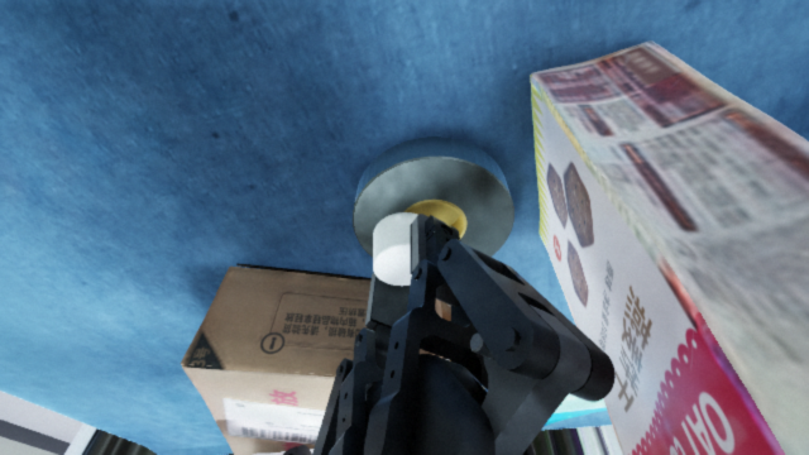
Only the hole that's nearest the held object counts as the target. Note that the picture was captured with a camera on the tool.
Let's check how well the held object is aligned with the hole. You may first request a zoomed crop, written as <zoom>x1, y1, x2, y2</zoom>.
<zoom>310, 130, 520, 340</zoom>
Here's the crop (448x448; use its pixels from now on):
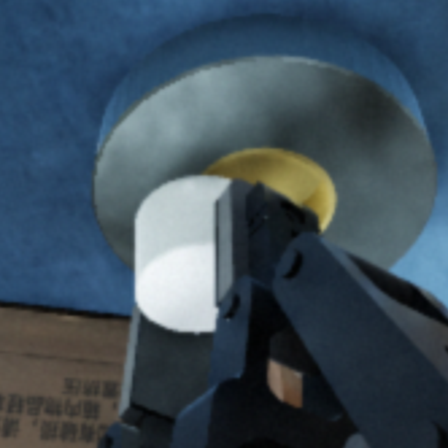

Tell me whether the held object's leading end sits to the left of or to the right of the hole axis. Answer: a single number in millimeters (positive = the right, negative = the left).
-16.6

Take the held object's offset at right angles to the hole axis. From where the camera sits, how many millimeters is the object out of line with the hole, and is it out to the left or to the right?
16.6 mm, to the left

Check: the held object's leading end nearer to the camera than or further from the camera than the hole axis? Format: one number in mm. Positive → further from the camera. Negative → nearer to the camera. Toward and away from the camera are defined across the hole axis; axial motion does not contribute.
0.2

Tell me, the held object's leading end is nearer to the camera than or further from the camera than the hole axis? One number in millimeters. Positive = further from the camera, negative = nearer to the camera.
0.2

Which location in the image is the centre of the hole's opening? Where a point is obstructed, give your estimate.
(262, 205)

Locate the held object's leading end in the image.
(197, 218)

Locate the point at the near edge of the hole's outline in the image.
(263, 152)

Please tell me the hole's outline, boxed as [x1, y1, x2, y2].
[195, 153, 329, 251]

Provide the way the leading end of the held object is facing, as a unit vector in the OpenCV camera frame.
[-0.11, -0.71, 0.69]

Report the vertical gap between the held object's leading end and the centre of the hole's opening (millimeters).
4.6 mm

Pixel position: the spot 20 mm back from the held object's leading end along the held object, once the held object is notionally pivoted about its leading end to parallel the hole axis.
(195, 278)

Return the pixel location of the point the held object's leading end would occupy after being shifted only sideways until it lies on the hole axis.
(263, 217)

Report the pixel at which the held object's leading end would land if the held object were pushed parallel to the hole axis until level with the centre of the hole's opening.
(197, 206)
